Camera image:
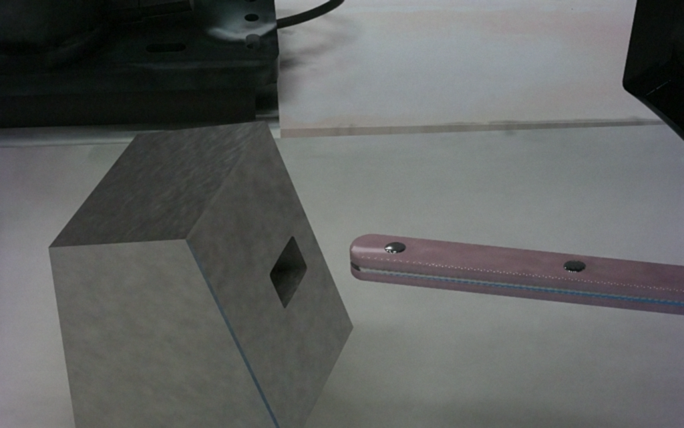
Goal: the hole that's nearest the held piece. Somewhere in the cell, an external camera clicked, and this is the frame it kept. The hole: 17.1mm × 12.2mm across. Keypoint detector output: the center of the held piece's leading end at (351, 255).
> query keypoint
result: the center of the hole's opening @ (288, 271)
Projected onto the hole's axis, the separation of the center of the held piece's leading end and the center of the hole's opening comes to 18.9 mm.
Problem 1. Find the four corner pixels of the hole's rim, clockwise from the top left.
(292, 233), (308, 269), (284, 310), (268, 274)

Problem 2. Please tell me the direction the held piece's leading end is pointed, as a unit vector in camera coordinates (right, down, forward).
[-0.96, -0.09, 0.28]

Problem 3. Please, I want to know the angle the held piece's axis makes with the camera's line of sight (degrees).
75 degrees

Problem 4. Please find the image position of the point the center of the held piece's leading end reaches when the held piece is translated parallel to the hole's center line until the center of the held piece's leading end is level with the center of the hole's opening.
(287, 258)

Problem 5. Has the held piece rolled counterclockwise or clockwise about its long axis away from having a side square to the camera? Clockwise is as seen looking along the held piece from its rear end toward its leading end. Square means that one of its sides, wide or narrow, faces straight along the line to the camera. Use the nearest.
Counterclockwise

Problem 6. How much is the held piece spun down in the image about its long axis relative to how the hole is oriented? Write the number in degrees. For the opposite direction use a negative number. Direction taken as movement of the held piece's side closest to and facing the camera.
-8

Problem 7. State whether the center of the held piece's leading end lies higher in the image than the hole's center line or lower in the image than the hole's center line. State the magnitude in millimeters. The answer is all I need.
Higher, 3.5 mm

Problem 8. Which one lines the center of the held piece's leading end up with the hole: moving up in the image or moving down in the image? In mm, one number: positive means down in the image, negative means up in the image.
3.5

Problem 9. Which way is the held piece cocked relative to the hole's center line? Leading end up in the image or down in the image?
Up

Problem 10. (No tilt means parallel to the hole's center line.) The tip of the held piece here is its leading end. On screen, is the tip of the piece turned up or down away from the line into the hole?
up

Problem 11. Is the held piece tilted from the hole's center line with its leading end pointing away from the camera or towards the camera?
Towards

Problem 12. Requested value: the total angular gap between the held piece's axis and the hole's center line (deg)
15 degrees
